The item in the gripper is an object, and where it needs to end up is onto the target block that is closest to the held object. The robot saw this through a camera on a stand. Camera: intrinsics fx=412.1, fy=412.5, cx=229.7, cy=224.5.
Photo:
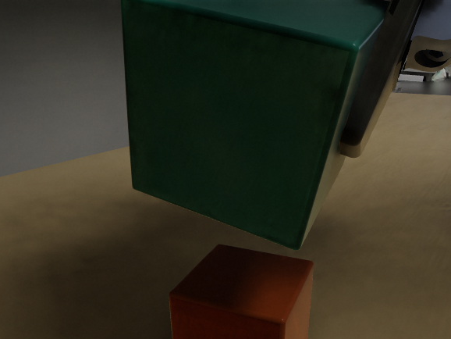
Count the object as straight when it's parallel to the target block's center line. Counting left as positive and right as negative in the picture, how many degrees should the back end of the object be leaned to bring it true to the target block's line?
7°
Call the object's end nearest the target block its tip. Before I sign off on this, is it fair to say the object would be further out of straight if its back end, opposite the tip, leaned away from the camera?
No
